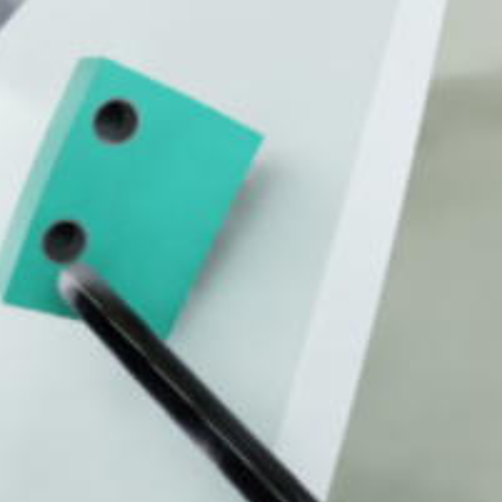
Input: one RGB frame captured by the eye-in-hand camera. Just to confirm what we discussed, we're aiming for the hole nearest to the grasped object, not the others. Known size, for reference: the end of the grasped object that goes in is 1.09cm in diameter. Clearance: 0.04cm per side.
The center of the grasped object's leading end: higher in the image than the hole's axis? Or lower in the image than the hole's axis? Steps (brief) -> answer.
Leading end at (71, 276), hole at (64, 242)
Gap along the axis ≈ 10.6 mm
Pushed straight in, it lands at (62, 264)
Its miss has a component of 21.0 px down in the image
Scale that way ≈ 3.35 px/mm
Offset = 21.0 / 3.35 = 6.3 mm
Final answer: Lower

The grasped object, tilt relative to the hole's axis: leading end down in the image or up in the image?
Up

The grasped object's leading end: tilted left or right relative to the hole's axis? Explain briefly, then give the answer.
Leading end at (71, 276)
50 mm back along its center line: (187, 400)
If it were straight, that would be at (134, 361)
The difference has a component of 54.1 px right
At about 4.64 px/mm, that's 54.1 / 4.64 = 11.7 mm
Its tail end leans asin(11.7 / 50) = 14° that way, so its leading end points left
Final answer: Left
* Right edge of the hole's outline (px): (84, 236)
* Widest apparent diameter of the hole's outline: 43 px
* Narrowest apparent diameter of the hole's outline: 39 px
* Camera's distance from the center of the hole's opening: 16.6 cm
